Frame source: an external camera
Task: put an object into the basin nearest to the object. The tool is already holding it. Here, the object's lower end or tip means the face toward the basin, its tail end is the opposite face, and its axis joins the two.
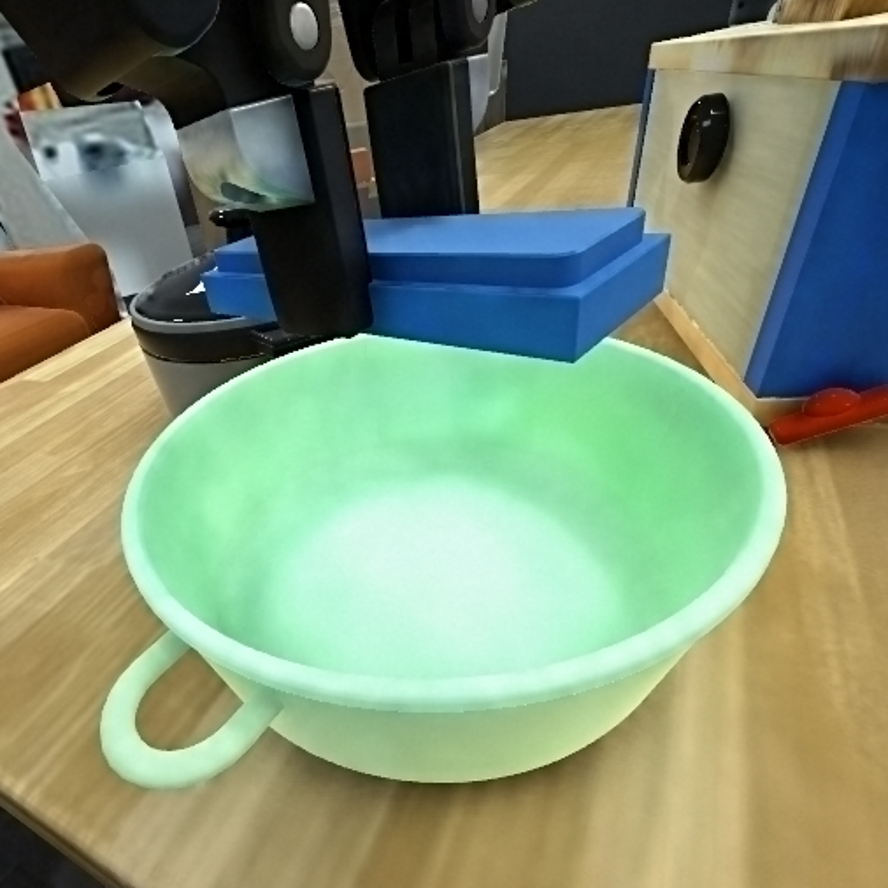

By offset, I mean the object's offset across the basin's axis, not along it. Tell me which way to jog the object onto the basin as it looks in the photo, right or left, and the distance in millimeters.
Right, 3 millimeters
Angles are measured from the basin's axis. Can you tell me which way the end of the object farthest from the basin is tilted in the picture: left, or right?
Left
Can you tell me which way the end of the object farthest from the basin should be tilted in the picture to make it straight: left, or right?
Right
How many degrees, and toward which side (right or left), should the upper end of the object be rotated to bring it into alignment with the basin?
2° to the right
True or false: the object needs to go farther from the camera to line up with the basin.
True
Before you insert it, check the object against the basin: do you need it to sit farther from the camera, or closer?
Farther
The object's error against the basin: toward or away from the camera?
Toward
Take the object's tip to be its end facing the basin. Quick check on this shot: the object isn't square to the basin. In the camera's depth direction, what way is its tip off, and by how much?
Toward the camera, 2°
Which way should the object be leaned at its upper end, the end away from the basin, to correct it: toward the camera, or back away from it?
Toward the camera
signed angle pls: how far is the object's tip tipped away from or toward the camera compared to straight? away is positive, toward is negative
-2°
